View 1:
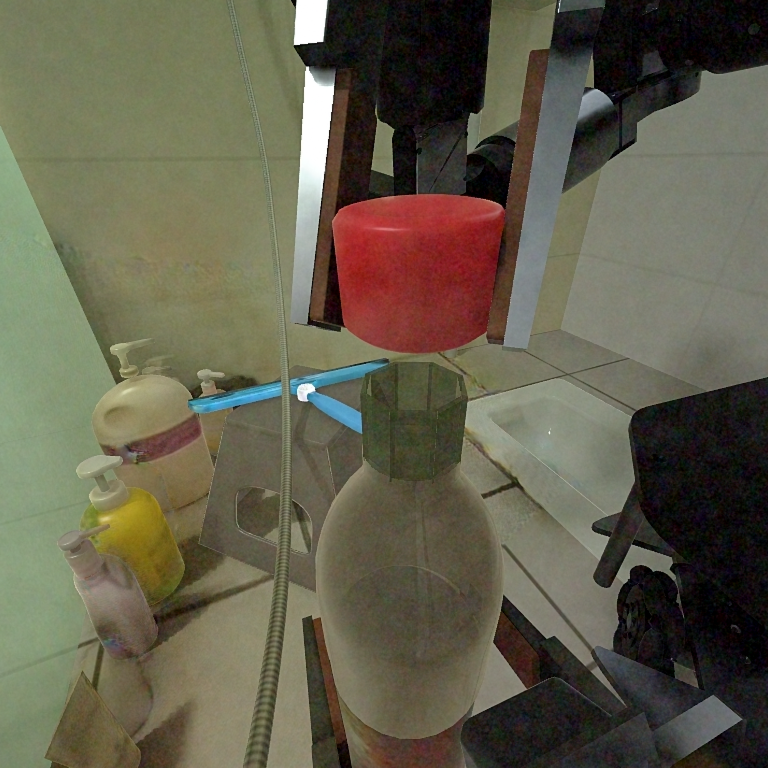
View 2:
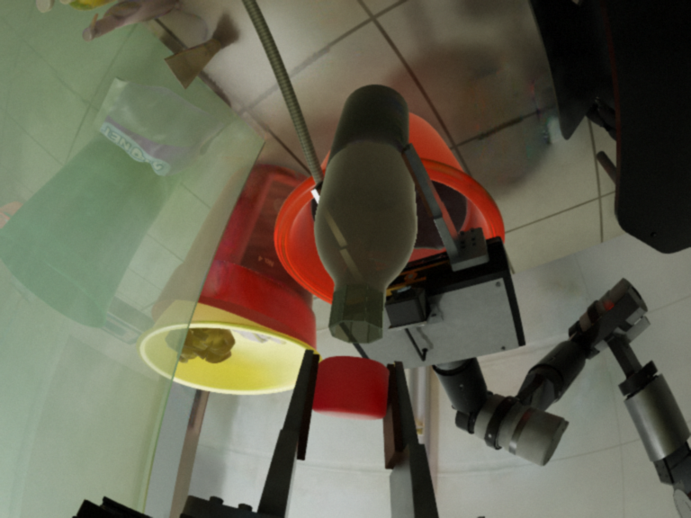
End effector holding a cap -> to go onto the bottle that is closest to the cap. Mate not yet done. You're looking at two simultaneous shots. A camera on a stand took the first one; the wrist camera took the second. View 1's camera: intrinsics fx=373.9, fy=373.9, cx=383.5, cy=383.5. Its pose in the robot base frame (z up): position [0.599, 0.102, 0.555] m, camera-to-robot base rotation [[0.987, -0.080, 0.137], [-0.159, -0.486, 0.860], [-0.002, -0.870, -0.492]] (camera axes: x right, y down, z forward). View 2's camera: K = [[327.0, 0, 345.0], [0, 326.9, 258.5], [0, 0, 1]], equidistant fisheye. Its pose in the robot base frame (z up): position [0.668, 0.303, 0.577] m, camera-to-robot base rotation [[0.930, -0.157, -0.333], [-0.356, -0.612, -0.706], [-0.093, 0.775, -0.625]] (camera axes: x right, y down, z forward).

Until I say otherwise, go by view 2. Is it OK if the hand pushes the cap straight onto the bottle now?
Not yet. Tilt the cap's rear end 5° towards the camera, pivoting on its leading end. Then slide it straight on.
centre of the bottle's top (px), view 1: (413, 383)
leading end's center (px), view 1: (417, 321)
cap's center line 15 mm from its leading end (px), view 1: (418, 249)
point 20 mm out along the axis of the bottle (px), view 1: (417, 301)
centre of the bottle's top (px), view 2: (355, 333)
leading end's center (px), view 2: (353, 365)
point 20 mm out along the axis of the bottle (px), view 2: (352, 373)
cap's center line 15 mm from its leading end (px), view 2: (350, 398)
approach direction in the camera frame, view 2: [0.09, -0.77, 0.63]
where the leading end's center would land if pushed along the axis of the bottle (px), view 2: (356, 333)
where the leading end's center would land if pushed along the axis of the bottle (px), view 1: (414, 385)
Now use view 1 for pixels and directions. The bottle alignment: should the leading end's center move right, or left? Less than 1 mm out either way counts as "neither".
neither
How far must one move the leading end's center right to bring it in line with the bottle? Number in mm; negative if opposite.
-0.3
